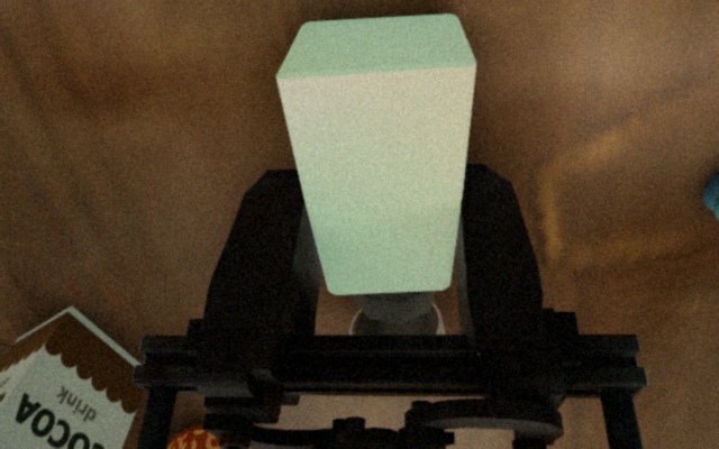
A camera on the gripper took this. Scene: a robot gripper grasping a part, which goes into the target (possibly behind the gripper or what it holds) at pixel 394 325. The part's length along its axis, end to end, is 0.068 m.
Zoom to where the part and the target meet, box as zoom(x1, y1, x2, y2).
zoom(130, 9, 570, 449)
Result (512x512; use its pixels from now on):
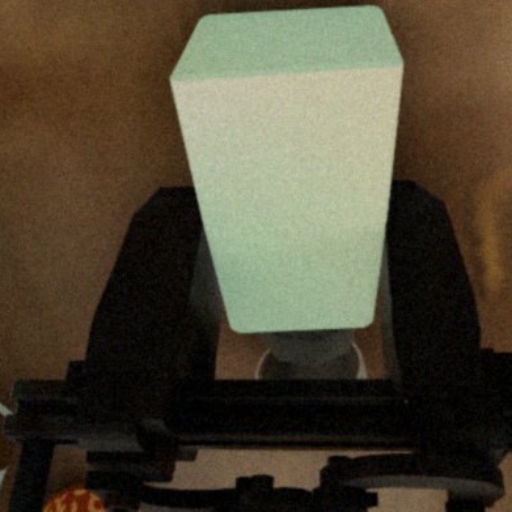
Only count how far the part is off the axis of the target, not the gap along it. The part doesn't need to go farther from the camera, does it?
Yes, it does.
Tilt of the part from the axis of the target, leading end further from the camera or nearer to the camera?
Nearer
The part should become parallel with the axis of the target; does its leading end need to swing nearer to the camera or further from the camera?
Further
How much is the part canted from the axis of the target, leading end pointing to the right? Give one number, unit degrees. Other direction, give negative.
-10
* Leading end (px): (308, 332)
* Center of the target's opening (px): (308, 367)
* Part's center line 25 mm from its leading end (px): (303, 242)
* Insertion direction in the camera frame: [0.24, 0.76, 0.60]
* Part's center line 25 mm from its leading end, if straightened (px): (284, 249)
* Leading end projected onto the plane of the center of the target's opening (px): (321, 376)
